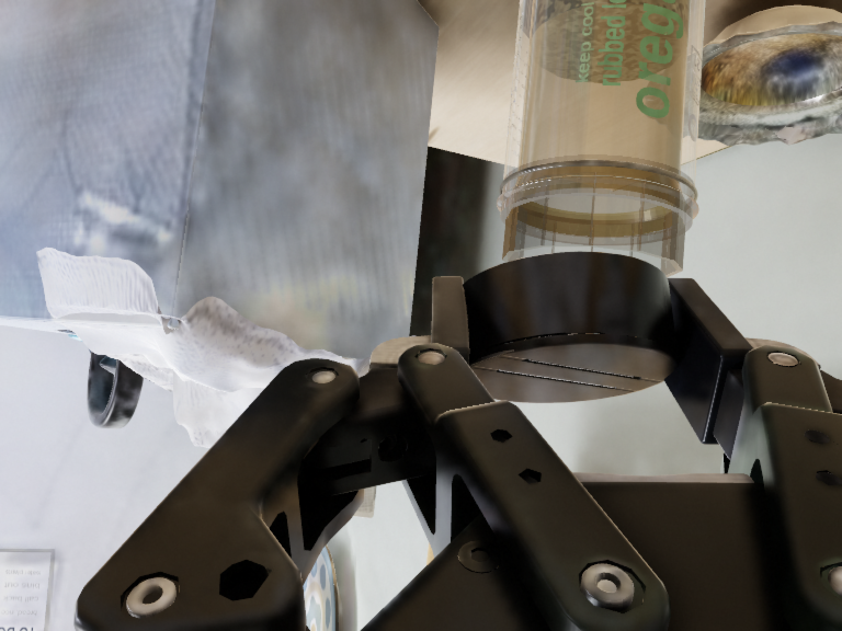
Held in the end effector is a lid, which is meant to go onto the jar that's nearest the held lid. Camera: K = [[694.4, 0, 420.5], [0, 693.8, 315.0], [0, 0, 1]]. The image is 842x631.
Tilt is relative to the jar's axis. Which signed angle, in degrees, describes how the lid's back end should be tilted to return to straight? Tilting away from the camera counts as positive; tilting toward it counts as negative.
+13°

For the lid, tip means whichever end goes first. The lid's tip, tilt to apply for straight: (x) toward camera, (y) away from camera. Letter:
x

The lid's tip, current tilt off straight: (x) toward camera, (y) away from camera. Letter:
y

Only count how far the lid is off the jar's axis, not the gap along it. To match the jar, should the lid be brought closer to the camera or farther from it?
Farther

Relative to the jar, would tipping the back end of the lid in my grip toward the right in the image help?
No

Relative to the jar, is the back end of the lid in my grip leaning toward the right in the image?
Yes

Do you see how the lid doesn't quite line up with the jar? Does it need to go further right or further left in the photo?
It needs to go further right.

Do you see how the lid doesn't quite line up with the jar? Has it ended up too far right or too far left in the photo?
It's ended up too far left.
